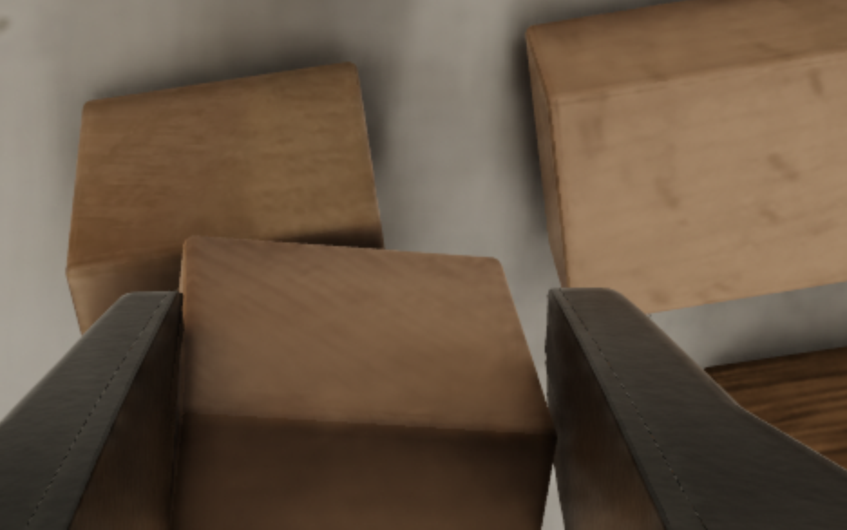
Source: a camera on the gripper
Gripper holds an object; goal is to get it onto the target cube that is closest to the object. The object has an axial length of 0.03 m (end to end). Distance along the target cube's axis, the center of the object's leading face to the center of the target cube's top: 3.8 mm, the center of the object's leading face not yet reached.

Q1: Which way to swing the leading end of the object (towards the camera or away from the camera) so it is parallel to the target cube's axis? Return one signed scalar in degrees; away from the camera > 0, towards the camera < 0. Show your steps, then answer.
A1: If it were straight, the object would be seen about 41° from end-on
It's seen about 32° from end-on
Its tail end leans 41 - 32 = 9° towards the camera, so its leading end points away from the camera
So: -9
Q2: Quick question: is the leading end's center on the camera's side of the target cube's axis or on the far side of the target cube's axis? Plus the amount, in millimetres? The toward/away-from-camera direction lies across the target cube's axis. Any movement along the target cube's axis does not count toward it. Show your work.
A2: Leading end at (326, 383), target cube at (246, 369)
Gap along the axis ≈ 3.8 mm
Pushed straight on, it lands at (323, 357)
Its miss has a component of 6.6 px towards the camera
Scale that way ≈ 8.04 px/mm
Offset = 6.6 / 8.04 = 0.8 mm
So: 0.8 mm to the camera's side
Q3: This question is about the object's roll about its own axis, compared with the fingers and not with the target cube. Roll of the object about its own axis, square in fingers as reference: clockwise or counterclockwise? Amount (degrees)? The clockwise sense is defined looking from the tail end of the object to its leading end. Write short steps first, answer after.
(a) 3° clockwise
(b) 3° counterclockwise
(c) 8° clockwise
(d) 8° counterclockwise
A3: Across its leading end, its midline runs from (169, 373) to (479, 393)
Square in the fingers, that would run from (169, 393) to (481, 373)
So it's rolled about 8° clockwise
So: c
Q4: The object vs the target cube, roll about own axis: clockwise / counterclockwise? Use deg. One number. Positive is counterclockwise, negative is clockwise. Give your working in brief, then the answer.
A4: Across its leading end, its midline runs from (169, 373) to (479, 393)
Matched to the target cube, that would run from (171, 409) to (480, 357)
So it's rolled about 15° clockwise
So: -15
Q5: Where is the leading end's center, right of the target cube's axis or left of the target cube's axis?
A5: Right
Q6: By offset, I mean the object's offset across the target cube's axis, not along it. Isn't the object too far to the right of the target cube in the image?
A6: Yes
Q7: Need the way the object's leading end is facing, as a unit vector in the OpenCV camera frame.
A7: [-0.09, -0.31, 0.95]
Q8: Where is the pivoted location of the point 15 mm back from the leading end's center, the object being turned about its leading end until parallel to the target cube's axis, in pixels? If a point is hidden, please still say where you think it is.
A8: (337, 498)
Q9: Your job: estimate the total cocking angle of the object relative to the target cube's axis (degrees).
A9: 10
